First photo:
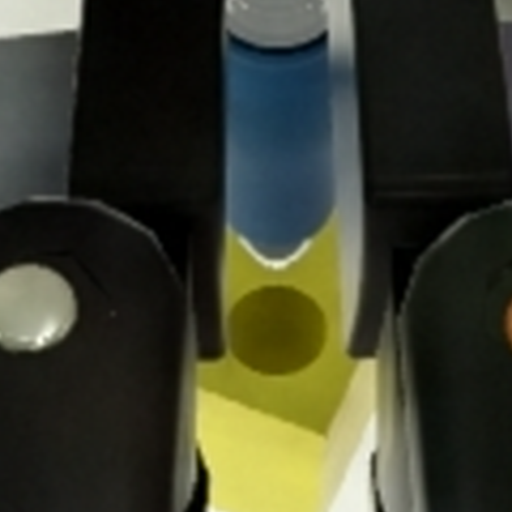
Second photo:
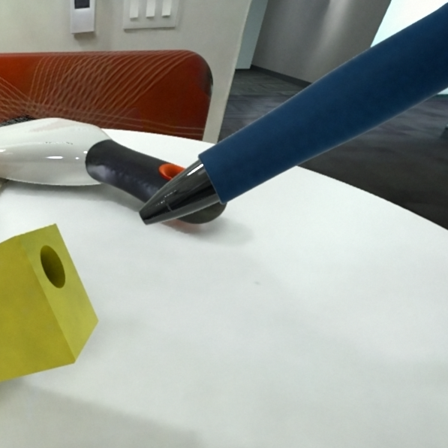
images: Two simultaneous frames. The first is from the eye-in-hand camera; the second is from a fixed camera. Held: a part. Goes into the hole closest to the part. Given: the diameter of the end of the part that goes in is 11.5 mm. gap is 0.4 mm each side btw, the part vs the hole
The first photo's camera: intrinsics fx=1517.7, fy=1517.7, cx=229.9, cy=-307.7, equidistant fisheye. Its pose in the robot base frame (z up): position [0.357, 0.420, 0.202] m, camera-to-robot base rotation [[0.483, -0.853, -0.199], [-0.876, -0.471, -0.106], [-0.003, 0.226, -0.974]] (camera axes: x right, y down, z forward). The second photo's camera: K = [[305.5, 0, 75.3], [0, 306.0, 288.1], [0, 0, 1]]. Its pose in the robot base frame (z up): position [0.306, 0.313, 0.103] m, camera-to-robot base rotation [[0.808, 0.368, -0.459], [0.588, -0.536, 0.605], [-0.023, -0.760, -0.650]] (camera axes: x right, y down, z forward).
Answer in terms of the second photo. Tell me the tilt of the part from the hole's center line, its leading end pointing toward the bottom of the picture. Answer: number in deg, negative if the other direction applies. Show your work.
Leading end at (142, 218)
30 mm back along its center line: (287, 136)
If it were straight, that would be at (291, 155)
The difference has a component of 18.6 px toward the top of the picture
At about 5.41 px/mm, that's 18.6 / 5.41 = 3.4 mm
Its back end leans asin(3.4 / 30) = 7° that way, so its leading end points toward the bottom of the picture
So: +7

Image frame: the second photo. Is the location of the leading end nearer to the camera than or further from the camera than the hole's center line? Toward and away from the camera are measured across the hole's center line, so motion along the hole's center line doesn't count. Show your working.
The second photo: leading end at (142, 218), hole at (53, 266)
The first photo: leading end at (276, 250), hole at (276, 329)
Let g be the gap along the axis, d the offset away from the second photo's camera, and s the offset downward in the second photo
s ≈ -2.7 mm
In the second photo it looks 23.1 mm out along the axis: 0.9 g + 0.43 d + 0.01 s = 23.1
In the first photo it looks -0.2 mm across the axis (right is positive): -0.9 d + 0.43 s = -0.2
Solving: g = 26.2 mm, d = -1.1 mm
So: Nearer

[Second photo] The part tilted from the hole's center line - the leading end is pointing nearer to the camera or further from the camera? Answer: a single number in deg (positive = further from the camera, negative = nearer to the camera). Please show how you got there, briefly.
If it were straight, the part would be seen about 83° from end-on
It's seen about 80° from end-on
Its back end leans 83 - 80 = 3° nearer to the camera, so its leading end points further from the camera
So: +3
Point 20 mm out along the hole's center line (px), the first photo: (278, 253)
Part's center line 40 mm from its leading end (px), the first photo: (279, 77)
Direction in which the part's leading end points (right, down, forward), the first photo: [0.02, 0.66, 0.75]
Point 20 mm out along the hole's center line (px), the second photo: (122, 238)
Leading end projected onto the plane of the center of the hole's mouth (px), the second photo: (48, 258)
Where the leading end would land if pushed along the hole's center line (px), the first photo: (274, 351)
